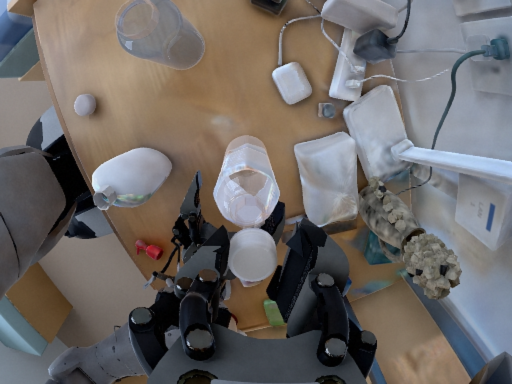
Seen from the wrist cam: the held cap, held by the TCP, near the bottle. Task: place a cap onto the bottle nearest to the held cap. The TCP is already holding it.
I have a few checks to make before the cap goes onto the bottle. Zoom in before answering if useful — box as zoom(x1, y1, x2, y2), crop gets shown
zoom(200, 170, 300, 270)
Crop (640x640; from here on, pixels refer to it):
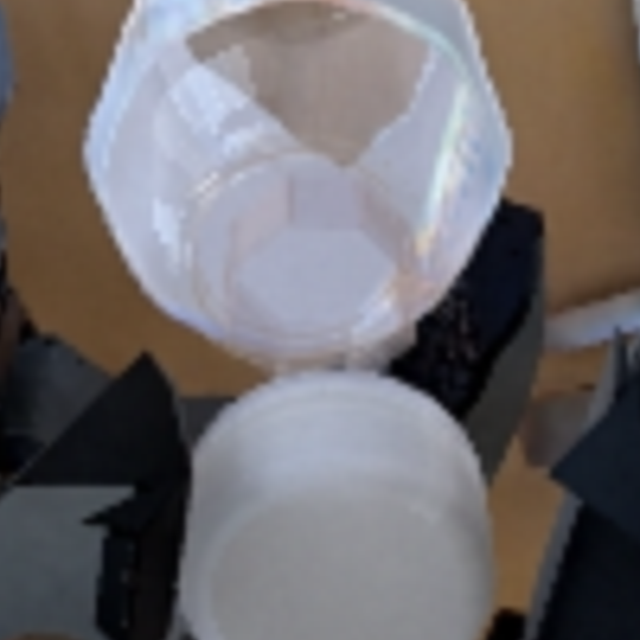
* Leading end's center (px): (334, 500)
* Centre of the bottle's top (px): (321, 305)
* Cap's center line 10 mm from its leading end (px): (335, 554)
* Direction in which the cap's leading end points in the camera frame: [-0.03, -0.30, 0.95]
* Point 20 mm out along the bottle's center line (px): (326, 394)
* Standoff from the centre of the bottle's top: 35.3 mm
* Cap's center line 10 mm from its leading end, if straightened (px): (337, 562)
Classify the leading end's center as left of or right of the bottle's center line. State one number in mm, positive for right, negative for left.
+0.3
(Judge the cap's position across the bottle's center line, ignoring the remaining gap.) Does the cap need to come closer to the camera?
Yes.
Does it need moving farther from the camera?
No.
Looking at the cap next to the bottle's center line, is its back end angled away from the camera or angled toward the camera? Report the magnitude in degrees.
Toward, 5°
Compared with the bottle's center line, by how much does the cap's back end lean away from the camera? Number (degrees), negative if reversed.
-5
